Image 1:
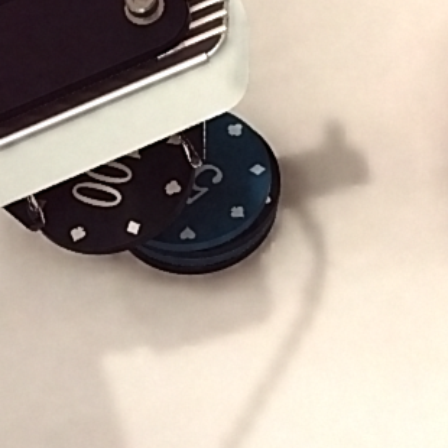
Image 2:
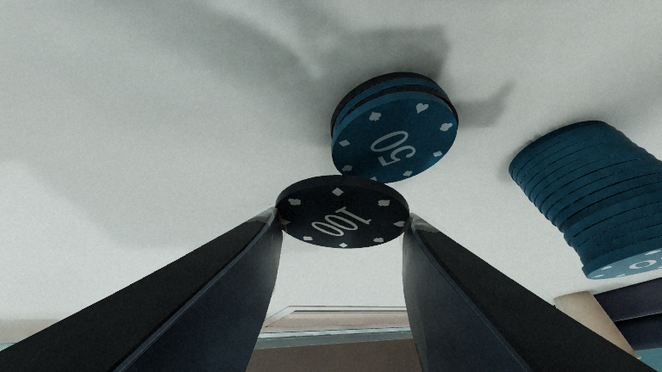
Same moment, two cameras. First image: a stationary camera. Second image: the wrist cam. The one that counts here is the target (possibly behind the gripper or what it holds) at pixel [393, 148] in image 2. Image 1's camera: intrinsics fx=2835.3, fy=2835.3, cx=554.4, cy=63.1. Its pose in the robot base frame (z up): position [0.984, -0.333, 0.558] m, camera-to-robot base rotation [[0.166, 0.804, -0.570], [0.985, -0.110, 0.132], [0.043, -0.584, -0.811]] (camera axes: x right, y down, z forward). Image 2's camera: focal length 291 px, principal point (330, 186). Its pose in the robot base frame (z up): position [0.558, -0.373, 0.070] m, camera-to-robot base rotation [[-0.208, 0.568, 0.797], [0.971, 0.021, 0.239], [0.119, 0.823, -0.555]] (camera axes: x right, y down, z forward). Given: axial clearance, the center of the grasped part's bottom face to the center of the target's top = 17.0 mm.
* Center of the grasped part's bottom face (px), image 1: (110, 178)
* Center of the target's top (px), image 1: (186, 173)
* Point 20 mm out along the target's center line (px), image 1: (181, 123)
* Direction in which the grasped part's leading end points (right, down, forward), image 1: [0.12, 0.53, 0.84]
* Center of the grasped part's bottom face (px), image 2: (341, 213)
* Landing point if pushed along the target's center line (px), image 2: (334, 167)
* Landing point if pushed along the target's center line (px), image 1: (116, 219)

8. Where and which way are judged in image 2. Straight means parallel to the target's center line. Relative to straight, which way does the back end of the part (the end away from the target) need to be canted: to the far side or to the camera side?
Far side

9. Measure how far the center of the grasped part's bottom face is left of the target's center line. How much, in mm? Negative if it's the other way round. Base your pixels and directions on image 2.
19.6

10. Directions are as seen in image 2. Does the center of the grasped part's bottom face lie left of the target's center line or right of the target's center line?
Left

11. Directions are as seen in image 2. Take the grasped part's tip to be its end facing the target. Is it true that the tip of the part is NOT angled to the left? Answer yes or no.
yes

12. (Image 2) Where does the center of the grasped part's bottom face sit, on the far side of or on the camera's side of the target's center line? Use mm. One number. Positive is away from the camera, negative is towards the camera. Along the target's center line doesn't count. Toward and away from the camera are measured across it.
2.2

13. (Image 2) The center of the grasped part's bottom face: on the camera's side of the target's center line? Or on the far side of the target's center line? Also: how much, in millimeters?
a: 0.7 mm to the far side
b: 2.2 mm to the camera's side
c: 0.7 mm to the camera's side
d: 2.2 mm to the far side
d

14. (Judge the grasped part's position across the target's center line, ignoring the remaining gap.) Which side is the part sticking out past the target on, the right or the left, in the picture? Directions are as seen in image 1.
left

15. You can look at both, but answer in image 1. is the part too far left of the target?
yes
